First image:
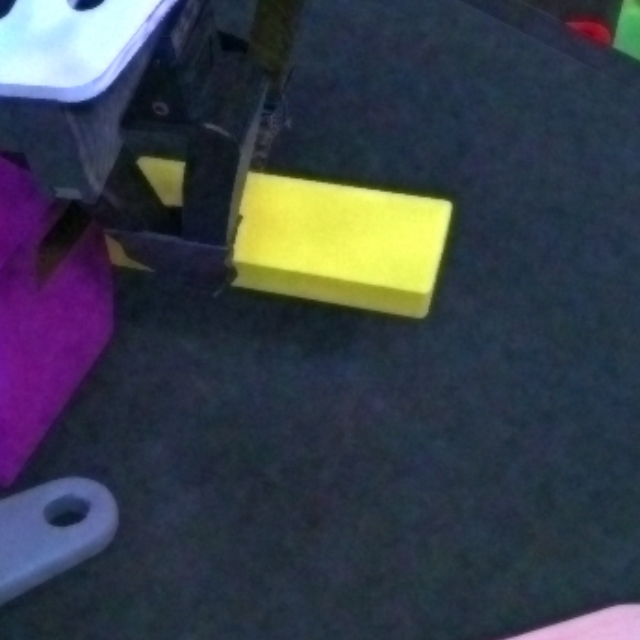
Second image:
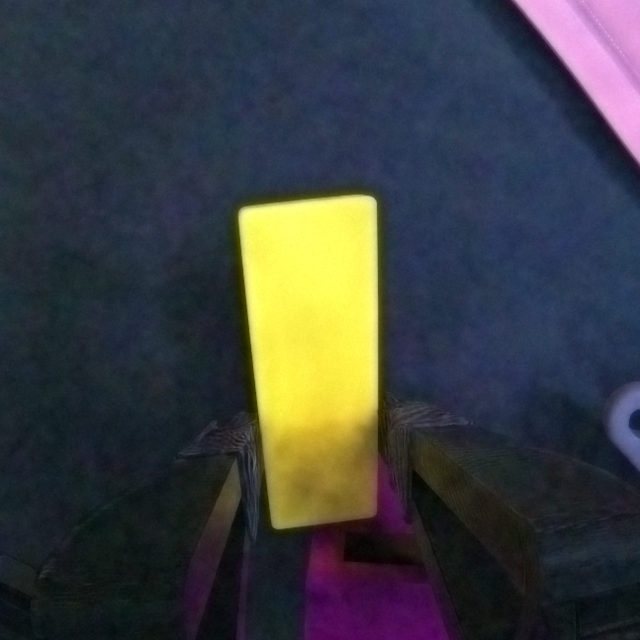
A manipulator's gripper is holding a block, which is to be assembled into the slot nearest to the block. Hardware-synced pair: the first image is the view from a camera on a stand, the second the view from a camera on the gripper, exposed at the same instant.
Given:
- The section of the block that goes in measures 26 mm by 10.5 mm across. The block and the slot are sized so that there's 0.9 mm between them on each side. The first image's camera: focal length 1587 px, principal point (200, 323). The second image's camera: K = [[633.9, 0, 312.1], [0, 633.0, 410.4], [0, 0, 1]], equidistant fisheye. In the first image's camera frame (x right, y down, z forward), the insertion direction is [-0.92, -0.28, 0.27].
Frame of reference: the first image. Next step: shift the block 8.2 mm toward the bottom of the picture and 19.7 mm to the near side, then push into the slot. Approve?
Not yet. Swing the block's back end 6.7° toward the bottom of the picture, pivoting on its leading end. Twist it 12.5° clockwise, as seen from its back end. Then make that move, and slide it straight in.
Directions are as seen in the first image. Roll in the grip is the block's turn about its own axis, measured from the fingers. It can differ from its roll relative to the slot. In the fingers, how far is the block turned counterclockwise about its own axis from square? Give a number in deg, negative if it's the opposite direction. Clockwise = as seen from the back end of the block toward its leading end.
2.6
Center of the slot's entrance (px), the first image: (68, 230)
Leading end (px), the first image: (122, 209)
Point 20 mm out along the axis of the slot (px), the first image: (148, 254)
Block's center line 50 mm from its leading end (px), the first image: (327, 242)
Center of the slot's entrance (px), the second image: (402, 549)
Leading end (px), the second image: (322, 513)
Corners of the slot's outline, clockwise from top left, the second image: (345, 531), (456, 537), (461, 567), (343, 561)
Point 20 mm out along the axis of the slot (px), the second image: (410, 477)
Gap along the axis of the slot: 4.1 mm
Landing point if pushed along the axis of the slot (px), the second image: (321, 526)
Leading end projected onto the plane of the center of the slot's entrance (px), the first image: (107, 204)
